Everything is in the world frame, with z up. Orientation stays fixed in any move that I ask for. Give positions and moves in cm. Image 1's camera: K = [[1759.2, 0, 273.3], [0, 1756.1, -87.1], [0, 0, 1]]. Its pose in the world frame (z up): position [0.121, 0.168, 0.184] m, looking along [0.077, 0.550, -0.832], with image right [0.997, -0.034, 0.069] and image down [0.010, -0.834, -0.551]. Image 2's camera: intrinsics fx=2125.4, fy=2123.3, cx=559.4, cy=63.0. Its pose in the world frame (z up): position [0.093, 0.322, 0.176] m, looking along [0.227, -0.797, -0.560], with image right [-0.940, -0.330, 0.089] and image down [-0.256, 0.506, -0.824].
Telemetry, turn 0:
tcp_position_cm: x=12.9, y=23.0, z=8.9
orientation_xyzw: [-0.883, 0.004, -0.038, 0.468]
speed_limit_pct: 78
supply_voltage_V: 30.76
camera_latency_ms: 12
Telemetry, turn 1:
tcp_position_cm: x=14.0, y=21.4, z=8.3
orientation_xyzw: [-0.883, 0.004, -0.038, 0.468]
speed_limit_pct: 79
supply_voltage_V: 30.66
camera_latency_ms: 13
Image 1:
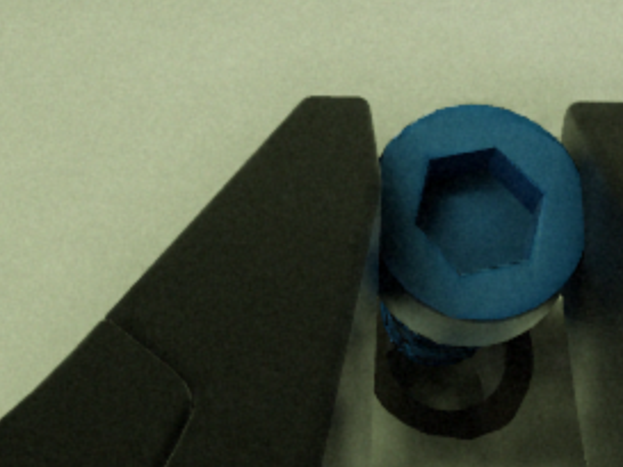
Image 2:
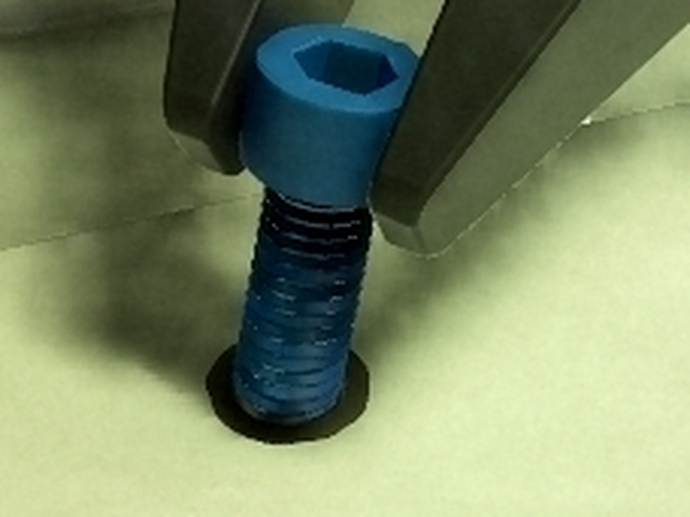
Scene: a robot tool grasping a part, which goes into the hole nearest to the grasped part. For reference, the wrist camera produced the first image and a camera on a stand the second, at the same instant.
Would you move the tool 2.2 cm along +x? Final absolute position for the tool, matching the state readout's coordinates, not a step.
x=16.2, y=21.4, z=8.3

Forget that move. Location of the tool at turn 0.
x=12.9, y=23.0, z=8.9

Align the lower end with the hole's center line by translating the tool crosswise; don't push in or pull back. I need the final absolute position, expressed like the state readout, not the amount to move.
x=14.1, y=21.2, z=8.3
